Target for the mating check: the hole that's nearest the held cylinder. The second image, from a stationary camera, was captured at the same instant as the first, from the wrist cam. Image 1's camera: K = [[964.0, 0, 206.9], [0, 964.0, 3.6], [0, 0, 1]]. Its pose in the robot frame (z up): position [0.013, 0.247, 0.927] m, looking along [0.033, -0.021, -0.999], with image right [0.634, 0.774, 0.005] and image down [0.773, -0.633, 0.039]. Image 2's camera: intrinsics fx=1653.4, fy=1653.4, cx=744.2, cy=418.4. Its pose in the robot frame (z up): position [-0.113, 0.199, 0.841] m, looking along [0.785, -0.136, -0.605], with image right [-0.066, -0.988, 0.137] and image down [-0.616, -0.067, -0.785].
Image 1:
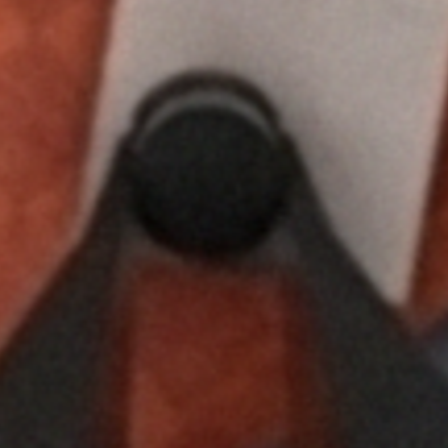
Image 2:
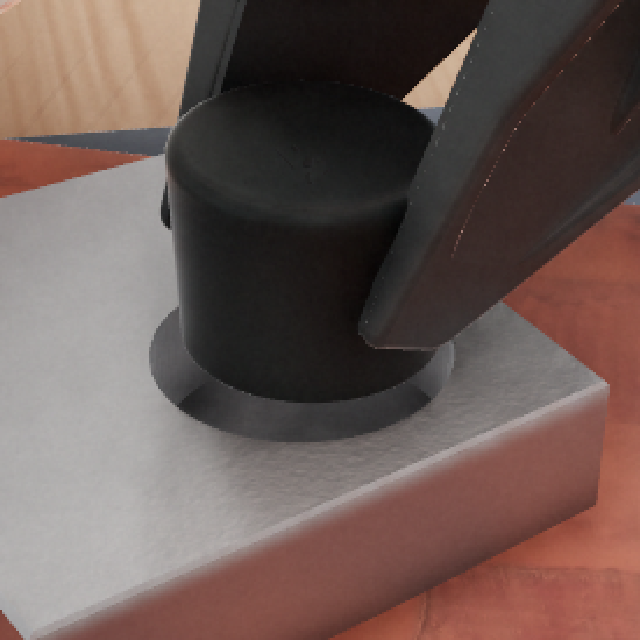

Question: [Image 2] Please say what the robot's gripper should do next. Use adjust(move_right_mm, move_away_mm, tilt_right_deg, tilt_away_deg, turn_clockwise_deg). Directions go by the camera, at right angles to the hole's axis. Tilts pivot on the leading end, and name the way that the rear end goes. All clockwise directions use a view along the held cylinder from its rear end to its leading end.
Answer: adjust(-1.2, -1.5, 0, 0, 0)
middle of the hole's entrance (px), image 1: (205, 149)
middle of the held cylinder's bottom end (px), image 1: (206, 160)
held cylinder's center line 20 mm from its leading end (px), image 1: (207, 181)
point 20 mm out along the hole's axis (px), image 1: (205, 169)
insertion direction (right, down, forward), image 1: [0.00, -0.04, 1.00]
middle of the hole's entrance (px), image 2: (304, 349)
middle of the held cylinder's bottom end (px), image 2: (315, 327)
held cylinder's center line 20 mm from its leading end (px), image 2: (311, 173)
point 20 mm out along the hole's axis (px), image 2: (300, 196)
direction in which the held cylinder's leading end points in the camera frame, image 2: [-0.14, 0.78, 0.61]
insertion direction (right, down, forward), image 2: [-0.14, 0.78, 0.60]
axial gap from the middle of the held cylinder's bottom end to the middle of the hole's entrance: 2.0 mm
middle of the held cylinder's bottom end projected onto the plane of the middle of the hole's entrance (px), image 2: (315, 341)
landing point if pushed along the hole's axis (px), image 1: (206, 158)
